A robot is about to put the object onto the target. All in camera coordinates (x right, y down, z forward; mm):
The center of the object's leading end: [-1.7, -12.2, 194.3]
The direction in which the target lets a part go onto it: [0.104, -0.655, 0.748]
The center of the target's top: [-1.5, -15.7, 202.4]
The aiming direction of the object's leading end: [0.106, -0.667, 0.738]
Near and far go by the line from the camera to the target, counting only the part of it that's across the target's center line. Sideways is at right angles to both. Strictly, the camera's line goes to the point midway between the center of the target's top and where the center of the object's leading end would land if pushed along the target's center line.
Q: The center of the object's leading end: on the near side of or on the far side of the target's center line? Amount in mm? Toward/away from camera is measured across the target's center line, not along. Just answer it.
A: near side, 2.8 mm
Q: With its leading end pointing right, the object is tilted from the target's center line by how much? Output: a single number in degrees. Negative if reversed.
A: 0
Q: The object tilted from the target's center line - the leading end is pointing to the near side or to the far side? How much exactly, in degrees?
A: near side, 1 degree
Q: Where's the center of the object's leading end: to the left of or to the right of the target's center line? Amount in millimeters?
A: right, 0.3 mm
